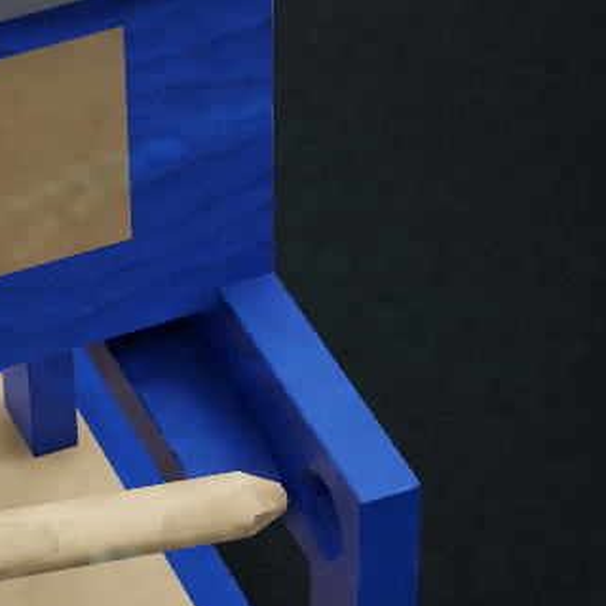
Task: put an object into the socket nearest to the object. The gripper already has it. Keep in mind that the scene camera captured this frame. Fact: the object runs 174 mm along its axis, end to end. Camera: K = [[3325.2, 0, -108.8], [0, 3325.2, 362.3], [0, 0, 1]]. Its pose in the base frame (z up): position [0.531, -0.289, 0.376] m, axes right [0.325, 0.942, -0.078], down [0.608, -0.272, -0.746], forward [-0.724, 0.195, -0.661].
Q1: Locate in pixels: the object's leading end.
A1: (282, 497)
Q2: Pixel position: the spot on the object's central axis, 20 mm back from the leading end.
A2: (134, 523)
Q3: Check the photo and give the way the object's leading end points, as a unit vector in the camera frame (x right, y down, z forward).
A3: [0.93, -0.14, 0.35]
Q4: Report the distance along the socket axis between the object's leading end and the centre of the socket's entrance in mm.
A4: 3.2 mm
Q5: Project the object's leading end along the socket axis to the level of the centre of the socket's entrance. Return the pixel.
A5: (305, 490)
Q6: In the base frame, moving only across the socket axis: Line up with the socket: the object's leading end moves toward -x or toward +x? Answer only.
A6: +x
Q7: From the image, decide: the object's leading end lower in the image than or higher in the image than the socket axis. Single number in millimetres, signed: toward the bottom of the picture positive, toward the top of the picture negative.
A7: -3.2
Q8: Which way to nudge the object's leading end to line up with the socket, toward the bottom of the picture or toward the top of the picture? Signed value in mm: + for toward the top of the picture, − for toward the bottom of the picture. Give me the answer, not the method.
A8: -3.2
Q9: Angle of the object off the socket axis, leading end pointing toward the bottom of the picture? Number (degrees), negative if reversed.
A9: 7
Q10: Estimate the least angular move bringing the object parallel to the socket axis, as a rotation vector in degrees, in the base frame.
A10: [12, 0, -2]
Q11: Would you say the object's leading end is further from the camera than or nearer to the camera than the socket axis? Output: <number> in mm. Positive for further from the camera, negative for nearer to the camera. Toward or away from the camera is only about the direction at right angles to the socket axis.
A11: 3.5
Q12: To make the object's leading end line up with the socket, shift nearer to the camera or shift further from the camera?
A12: nearer
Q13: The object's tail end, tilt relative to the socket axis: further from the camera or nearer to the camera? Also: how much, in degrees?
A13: nearer, 11 degrees
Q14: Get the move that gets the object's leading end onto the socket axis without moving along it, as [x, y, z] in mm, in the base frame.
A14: [4.7, 0.0, 0.3]
